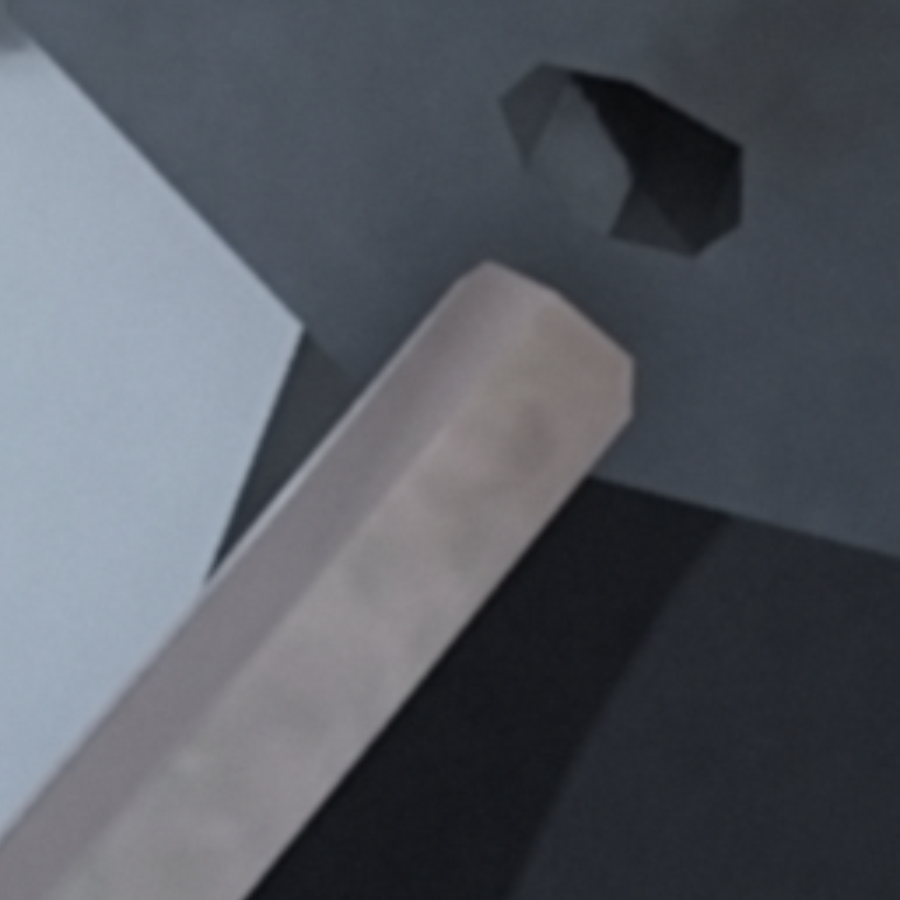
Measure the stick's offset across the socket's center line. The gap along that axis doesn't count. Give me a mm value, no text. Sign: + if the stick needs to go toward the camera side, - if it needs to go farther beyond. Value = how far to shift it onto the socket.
0.8

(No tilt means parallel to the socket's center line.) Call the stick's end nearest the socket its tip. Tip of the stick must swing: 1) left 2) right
1

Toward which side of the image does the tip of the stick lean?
Right

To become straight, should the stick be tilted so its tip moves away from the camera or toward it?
It should be tilted so its tip moves away from the camera.

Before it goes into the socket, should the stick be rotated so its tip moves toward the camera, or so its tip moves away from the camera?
It should be rotated so its tip moves away from the camera.
